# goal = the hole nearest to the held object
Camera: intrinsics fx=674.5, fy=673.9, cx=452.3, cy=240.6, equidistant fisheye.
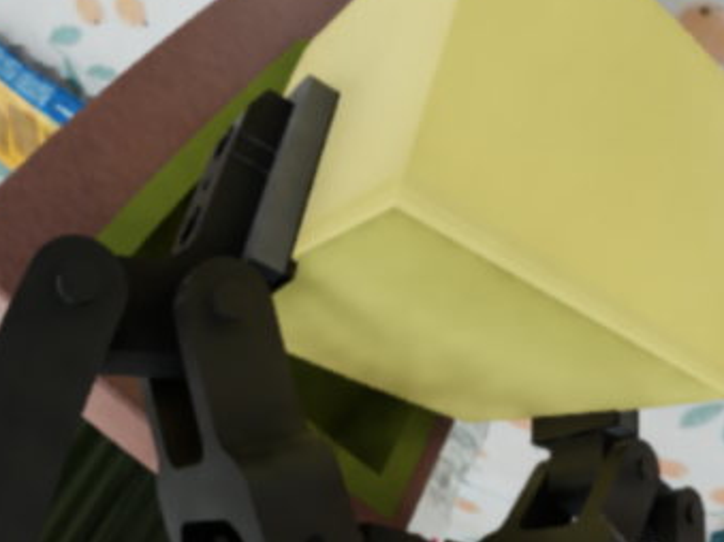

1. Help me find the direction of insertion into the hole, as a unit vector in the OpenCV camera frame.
[-0.68, 0.28, 0.68]

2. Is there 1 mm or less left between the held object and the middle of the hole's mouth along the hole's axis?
no

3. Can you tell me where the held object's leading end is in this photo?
[380, 234]

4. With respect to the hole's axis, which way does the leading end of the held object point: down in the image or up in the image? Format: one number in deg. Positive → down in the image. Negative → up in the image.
-1

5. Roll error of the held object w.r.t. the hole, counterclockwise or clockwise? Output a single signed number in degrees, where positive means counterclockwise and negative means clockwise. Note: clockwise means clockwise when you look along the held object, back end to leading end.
17

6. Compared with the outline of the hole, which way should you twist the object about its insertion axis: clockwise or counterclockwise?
Twist it clockwise.

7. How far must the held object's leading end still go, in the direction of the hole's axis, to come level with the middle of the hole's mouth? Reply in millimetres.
14.2 mm

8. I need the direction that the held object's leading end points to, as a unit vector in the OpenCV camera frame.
[-0.62, 0.24, 0.75]

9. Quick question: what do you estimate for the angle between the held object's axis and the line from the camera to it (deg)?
36°

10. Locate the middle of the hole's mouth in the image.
[336, 260]

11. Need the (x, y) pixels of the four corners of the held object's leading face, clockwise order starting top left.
[300, 45], [513, 181], [465, 423], [191, 311]

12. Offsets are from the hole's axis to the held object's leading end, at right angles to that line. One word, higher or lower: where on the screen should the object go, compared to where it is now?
lower

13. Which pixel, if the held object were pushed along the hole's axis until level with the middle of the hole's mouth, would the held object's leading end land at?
[346, 251]

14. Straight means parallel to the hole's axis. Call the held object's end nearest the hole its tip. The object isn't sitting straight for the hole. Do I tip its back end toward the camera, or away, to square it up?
Away

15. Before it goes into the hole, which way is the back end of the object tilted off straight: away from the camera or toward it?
The back end is tilted 6° toward the camera.

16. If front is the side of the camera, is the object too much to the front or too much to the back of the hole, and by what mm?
Too much to the back, 4.0 mm.

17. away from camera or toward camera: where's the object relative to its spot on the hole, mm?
away from camera, 4.0 mm

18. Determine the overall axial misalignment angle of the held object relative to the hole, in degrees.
6°

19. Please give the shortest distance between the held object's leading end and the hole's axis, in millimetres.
4.1 mm
